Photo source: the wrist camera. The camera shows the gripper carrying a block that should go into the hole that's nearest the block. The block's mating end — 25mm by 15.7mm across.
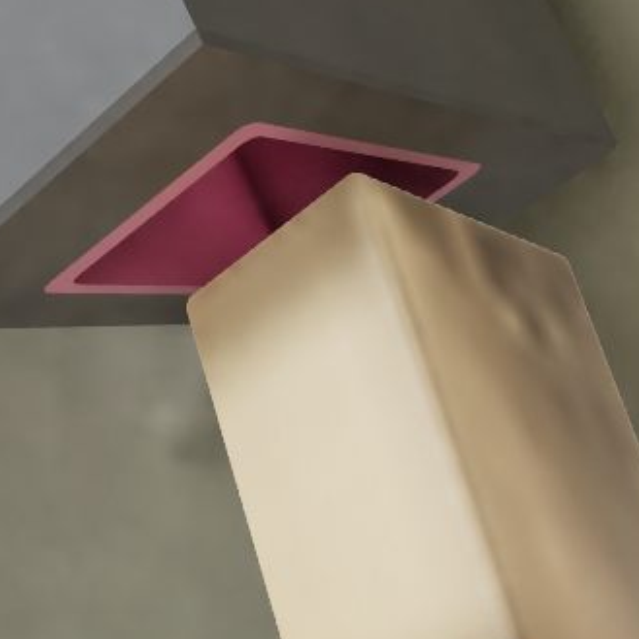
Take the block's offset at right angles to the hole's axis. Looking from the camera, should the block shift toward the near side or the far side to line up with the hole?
Far side
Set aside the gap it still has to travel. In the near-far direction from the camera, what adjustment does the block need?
Move it farther from the camera.
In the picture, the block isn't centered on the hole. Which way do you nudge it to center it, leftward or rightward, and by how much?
Leftward, 5.0 mm
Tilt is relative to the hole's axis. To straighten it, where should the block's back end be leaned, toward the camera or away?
It should be leaned away from the camera.
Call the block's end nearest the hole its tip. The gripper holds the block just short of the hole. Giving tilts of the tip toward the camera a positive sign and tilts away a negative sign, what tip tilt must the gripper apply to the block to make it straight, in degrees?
+11°
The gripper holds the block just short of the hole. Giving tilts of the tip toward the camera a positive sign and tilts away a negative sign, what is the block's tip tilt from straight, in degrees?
-11°
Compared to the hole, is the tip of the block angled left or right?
Right.
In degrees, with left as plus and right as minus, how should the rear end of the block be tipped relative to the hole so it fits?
-5°
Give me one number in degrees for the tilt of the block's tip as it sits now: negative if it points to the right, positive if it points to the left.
-5°
